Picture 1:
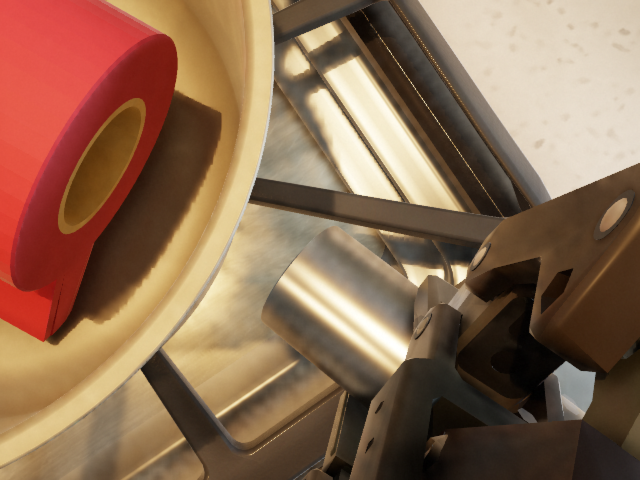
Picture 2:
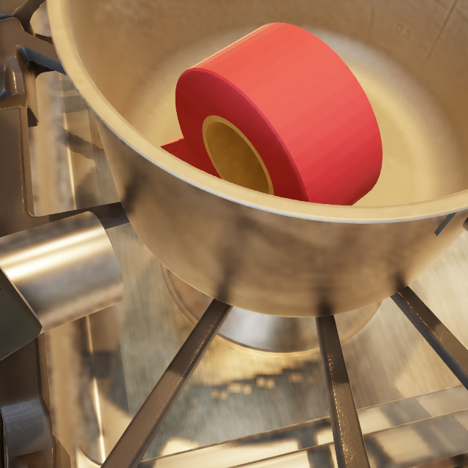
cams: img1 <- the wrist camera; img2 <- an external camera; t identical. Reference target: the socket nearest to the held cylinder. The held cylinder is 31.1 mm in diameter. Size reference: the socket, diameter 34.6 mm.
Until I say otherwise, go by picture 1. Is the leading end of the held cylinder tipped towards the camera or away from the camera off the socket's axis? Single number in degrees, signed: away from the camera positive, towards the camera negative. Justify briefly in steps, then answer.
If it were straight, the held cylinder would be seen about 91° from end-on
It's seen about 77° from end-on
Its back end leans 91 - 77 = 14° towards the camera, so its leading end points away from the camera
=> +14

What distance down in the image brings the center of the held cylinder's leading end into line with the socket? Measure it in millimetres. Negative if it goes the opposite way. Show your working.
Leading end at (300, 274), socket at (104, 166)
Gap along the axis ≈ 57.0 mm
Pushed straight in, it lands at (105, 165)
Its miss has a component of 1.9 px up in the image
Scale that way ≈ 3.93 px/mm
Offset = 1.9 / 3.93 = 0.5 mm
=> +0.5

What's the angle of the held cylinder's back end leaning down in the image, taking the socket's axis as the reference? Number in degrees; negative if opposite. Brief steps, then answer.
Leading end at (300, 274)
30 mm back along its center line: (393, 347)
If it were straight, that would be at (402, 331)
The difference has a component of 18.2 px down in the image
At about 3.99 px/mm, that's 18.2 / 3.99 = 4.6 mm
Its back end leans asin(4.6 / 30) = 9° that way, so its leading end points up in the image
=> +9
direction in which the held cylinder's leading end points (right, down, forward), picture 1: [-0.77, -0.59, 0.24]
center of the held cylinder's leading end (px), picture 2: (103, 257)
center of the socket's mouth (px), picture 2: (236, 164)
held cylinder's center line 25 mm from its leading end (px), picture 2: (25, 284)
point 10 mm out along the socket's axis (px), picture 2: (215, 179)
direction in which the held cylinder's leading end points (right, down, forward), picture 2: [0.83, -0.31, 0.46]
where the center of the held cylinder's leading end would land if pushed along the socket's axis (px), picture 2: (237, 166)

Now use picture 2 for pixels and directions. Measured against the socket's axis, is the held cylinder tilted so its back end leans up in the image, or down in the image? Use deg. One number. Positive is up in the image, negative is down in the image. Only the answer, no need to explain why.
+15
